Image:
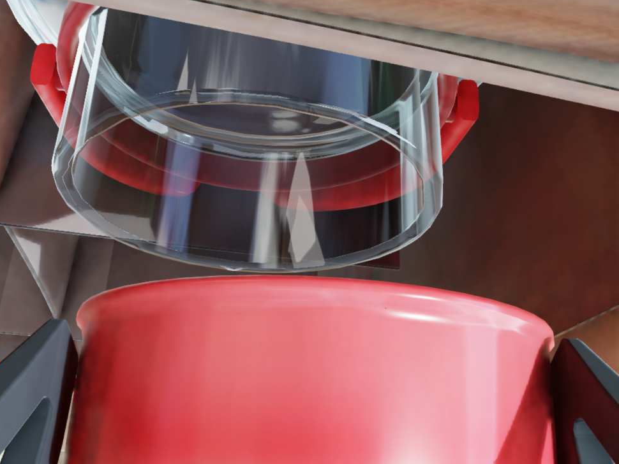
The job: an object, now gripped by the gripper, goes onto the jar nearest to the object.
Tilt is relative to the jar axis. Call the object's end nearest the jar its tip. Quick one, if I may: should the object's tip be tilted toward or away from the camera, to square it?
Away
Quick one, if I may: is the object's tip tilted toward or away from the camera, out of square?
Toward
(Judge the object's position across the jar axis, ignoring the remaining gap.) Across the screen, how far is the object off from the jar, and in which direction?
17.3 mm to the right
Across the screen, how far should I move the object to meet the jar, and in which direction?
17.3 mm to the left
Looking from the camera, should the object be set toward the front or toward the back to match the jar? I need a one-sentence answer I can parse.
It should be set toward the front.
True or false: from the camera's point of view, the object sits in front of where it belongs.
False
